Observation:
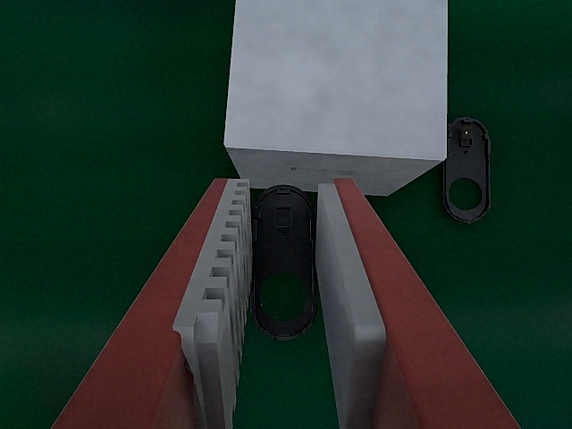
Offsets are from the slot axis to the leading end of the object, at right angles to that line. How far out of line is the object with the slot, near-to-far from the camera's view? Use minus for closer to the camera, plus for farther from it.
-8 mm
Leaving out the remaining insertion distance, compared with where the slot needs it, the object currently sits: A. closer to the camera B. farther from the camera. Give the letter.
A
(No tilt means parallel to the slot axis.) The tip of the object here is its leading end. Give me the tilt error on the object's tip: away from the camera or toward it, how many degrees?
Toward the camera, 2°
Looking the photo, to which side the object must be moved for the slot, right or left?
Right
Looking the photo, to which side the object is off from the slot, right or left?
Left
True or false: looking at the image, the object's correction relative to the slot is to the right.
True
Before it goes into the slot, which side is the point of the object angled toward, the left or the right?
It's angled toward the left.
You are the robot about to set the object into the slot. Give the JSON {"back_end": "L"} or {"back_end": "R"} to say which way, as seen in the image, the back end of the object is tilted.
{"back_end": "R"}
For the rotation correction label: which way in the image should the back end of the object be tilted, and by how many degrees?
Left, 4°
